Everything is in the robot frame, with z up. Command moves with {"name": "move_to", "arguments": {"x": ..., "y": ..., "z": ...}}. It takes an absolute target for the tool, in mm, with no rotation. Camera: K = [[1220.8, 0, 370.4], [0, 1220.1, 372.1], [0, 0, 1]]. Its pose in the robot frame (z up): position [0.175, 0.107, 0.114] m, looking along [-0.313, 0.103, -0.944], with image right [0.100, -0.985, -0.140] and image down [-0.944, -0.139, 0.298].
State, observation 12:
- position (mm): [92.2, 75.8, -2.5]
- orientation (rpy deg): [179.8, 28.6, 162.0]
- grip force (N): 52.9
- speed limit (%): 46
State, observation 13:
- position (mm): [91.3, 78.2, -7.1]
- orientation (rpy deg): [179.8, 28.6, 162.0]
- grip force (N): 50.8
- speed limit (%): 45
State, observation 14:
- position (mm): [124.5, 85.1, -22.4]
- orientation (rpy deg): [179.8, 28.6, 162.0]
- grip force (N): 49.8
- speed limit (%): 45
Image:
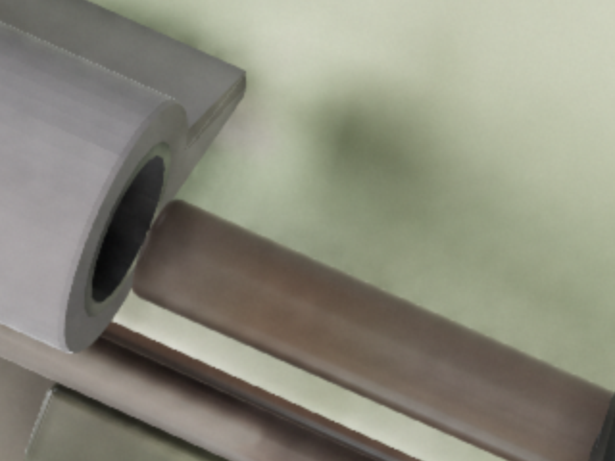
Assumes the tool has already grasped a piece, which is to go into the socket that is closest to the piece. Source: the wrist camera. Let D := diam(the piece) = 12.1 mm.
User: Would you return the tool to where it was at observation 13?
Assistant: {"name": "move_to", "arguments": {"x": 91.3, "y": 78.2, "z": -7.1}}
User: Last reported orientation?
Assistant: [179.8, 28.6, 162.0]
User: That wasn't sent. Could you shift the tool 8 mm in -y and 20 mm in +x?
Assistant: {"name": "move_to", "arguments": {"x": 144.5, "y": 77.1, "z": -22.4}}
